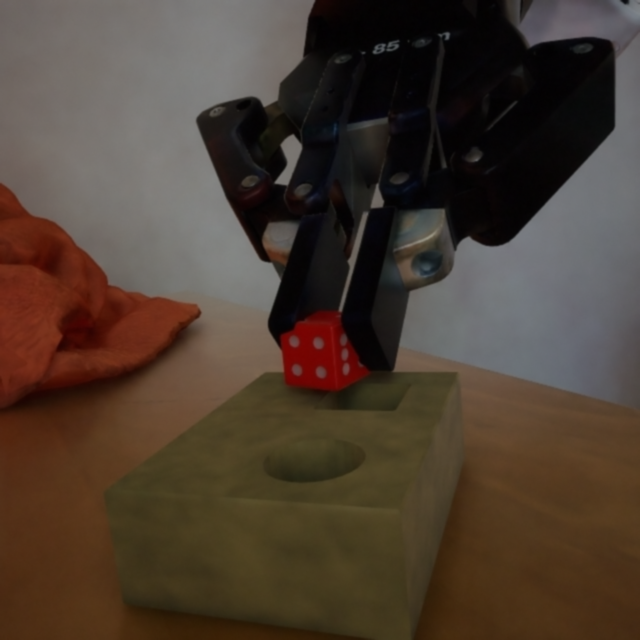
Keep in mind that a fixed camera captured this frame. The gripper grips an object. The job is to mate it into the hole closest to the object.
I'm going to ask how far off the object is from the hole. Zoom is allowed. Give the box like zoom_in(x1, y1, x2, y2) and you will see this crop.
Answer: zoom_in(210, 240, 470, 500)
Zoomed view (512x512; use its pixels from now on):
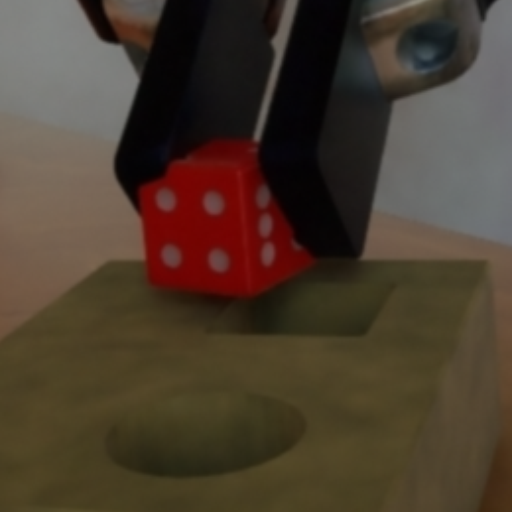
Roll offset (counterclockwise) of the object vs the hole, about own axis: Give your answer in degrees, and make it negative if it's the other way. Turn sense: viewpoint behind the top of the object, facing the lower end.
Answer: -16
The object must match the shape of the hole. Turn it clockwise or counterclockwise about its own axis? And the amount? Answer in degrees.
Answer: 16° counterclockwise
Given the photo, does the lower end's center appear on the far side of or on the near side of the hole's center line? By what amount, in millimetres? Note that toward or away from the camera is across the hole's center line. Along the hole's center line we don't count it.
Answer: 5.4 mm to the far side
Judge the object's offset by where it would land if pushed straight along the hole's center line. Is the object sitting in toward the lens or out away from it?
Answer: out
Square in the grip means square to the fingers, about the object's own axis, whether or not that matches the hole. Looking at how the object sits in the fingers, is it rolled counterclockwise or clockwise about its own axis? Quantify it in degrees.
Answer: 12° clockwise
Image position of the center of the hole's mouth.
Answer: [303, 307]
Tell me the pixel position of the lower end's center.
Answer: [233, 275]
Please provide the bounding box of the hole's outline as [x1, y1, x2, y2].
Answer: [201, 282, 397, 337]
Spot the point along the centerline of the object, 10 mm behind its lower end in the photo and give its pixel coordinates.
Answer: [226, 196]
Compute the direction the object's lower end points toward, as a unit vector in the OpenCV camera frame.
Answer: [0.09, 0.98, 0.19]
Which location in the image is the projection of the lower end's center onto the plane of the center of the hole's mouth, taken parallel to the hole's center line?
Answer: [236, 299]
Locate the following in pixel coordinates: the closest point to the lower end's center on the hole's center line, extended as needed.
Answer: [301, 282]
